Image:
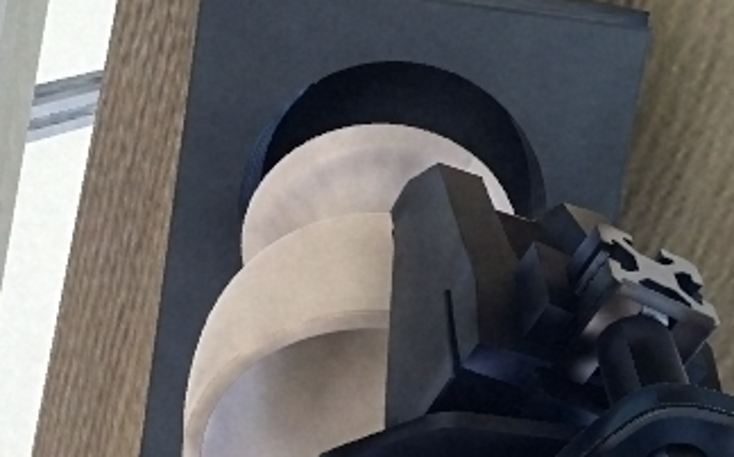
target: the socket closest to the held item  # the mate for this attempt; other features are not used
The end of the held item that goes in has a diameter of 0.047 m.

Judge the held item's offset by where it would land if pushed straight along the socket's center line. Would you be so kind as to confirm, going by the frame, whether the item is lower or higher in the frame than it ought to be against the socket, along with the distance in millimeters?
Lower, 2 mm
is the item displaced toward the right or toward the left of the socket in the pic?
toward the left
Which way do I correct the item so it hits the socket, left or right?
right
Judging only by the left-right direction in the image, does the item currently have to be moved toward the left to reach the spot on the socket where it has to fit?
No
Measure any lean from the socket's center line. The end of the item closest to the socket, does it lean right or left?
It leans left.
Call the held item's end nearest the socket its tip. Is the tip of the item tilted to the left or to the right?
The tip is tilted to the left.
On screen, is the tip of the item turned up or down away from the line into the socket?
up
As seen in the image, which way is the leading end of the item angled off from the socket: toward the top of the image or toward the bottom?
top
